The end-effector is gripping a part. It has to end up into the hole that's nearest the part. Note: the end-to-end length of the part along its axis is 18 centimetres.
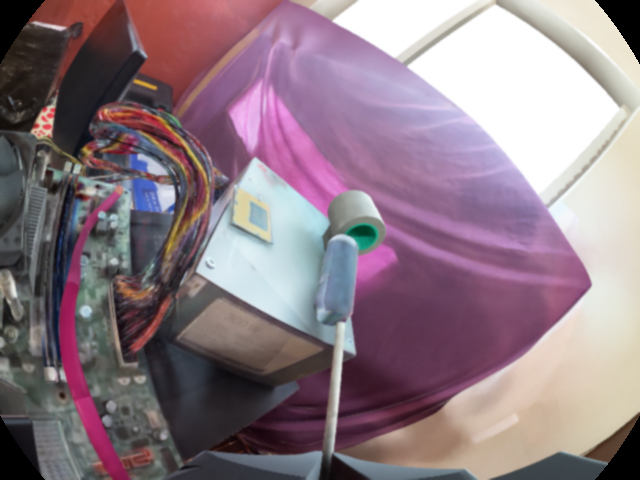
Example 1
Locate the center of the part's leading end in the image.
[343, 243]

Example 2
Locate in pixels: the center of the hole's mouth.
[361, 237]

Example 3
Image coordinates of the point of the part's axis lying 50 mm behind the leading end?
[336, 300]

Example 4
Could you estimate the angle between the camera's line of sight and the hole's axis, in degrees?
45°

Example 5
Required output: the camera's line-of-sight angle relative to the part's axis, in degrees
41°

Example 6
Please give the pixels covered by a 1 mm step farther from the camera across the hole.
1.0

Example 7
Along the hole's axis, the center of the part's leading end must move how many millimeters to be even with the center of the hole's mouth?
1.8 mm

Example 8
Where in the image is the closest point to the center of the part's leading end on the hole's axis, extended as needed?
[361, 239]

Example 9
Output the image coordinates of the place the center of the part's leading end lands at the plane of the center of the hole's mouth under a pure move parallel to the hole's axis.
[342, 241]

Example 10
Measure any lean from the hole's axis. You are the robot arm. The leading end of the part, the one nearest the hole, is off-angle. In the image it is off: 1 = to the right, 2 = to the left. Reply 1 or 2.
1

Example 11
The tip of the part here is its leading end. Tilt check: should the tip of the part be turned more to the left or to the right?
left

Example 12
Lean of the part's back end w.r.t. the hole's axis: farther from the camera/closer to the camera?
closer

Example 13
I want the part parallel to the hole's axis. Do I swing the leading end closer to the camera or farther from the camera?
closer

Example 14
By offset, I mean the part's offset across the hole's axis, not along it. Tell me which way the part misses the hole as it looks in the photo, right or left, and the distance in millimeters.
Left, 13.3 millimeters

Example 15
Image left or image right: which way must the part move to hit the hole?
Image right

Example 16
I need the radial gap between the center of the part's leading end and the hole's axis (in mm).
13.5 mm
